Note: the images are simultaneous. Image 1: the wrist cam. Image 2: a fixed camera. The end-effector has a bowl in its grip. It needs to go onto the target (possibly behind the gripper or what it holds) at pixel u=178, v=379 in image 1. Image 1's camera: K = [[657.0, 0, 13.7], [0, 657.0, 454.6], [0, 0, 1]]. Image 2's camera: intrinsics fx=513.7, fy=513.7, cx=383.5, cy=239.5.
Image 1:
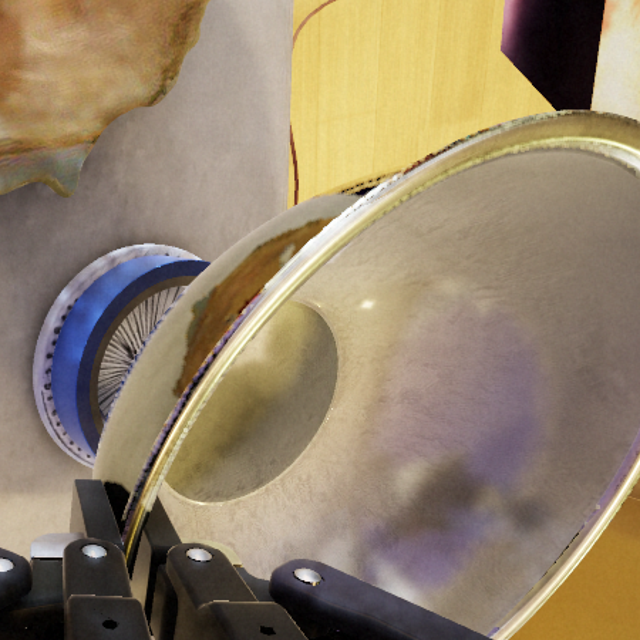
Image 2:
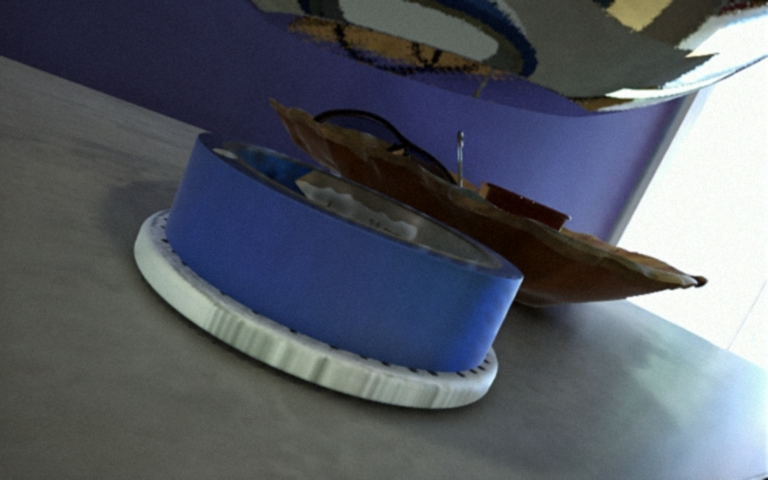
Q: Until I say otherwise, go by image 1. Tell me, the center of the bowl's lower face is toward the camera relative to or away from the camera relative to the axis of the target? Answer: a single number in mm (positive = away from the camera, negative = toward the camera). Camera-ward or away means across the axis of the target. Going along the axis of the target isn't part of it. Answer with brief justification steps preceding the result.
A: Image 1: leading end at (246,407), target at (178,379)
Image 2: leading end at (424,70), target at (367,200)
Let g be the gap along the axis, d the offset away from image 1's camera, and s the offset downward in image 1
s ≈ 0.1 mm
In image 1 it looks 26.8 mm out along the axis: 0.62 g + 0.79 d = 26.8
In image 2 it looks 36.8 mm out along the axis: 1.0 g - 0.1 d - 0.01 s = 36.8
Solving: g = 37.3 mm, d = 4.7 mm
=> 4.7

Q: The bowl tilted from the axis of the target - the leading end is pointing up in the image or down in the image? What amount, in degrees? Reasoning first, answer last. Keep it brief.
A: Leading end at (246,407)
50 mm back along its center line: (352,473)
If it were straight, that would be at (358,452)
The difference has a component of 21.7 px down in the image
At about 3.37 px/mm, that's 21.7 / 3.37 = 6.4 mm
Its tail end leans asin(6.4 / 50) = 7° that way, so its leading end points up in the image
=> up, 7°

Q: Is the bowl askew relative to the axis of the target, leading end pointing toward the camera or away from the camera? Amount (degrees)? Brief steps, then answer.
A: If it were straight, the bowl would be seen about 44° from end-on
It's seen about 48° from end-on
Its tail end leans 48 - 44 = 4° away from the camera, so its leading end points toward the camera
=> toward, 4°
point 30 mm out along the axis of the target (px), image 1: (225,397)
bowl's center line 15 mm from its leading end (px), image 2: (442,11)
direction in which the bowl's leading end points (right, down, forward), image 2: [-0.28, 0.93, 0.23]
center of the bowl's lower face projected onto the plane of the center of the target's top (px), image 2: (368,202)
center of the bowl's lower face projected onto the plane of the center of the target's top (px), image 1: (186,382)

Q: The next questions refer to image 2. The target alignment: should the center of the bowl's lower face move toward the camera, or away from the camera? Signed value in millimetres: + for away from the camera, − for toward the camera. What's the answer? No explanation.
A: 4.6

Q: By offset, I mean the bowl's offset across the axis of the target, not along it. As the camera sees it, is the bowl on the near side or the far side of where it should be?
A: the near side

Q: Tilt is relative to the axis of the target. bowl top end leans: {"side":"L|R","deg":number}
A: {"side":"L","deg":7}

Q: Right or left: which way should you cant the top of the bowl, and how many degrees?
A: Right, 7 degrees
